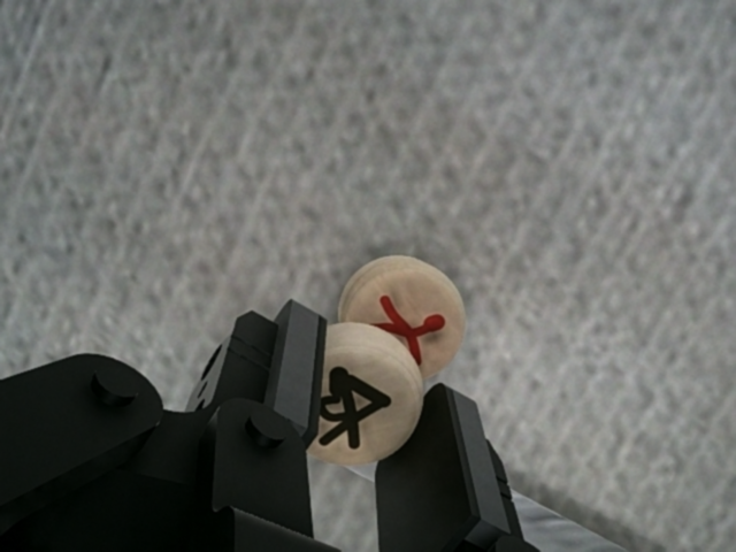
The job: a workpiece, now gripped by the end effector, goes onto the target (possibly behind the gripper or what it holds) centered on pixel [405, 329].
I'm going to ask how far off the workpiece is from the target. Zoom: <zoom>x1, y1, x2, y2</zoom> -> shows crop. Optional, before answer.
<zoom>200, 130, 590, 520</zoom>
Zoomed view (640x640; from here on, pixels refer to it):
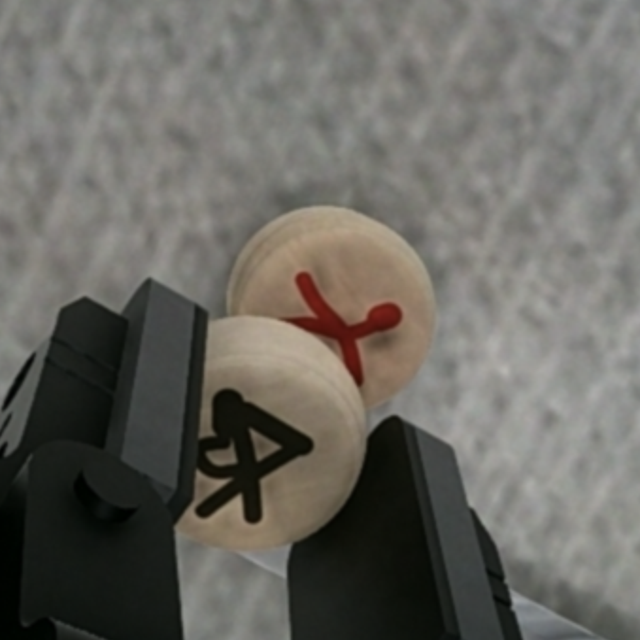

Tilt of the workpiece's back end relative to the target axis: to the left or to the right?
Left

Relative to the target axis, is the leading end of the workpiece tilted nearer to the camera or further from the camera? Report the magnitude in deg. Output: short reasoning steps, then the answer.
If it were straight, the workpiece would be seen about 19° from end-on
It's seen about 30° from end-on
Its back end leans 30 - 19 = 11° further from the camera, so its leading end points nearer to the camera
Answer: 11° nearer

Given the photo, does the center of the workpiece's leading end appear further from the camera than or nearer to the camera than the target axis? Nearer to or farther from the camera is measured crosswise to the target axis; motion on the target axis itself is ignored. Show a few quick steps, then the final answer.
Leading end at (247,407), target at (336,326)
Gap along the axis ≈ 15.3 mm
Pushed straight on, it lands at (245,364)
Its miss has a component of 23.2 px further from the camera
Scale that way ≈ 7.98 px/mm
Offset = 23.2 / 7.98 = 2.9 mm
Answer: Further
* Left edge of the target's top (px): (239,341)
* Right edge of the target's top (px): (433,312)
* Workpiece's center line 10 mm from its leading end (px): (247,456)
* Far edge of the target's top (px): (350,418)
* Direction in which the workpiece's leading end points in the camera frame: [-0.02, -0.40, 0.92]
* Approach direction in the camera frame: [-0.03, -0.22, 0.98]
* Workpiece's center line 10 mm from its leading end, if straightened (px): (248,439)
